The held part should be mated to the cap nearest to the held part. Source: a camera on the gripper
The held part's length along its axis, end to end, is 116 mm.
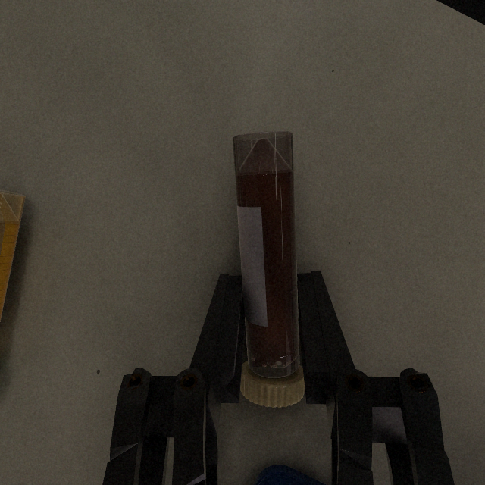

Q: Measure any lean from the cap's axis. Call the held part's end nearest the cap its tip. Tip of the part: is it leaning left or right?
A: Right.
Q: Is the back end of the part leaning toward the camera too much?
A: Yes
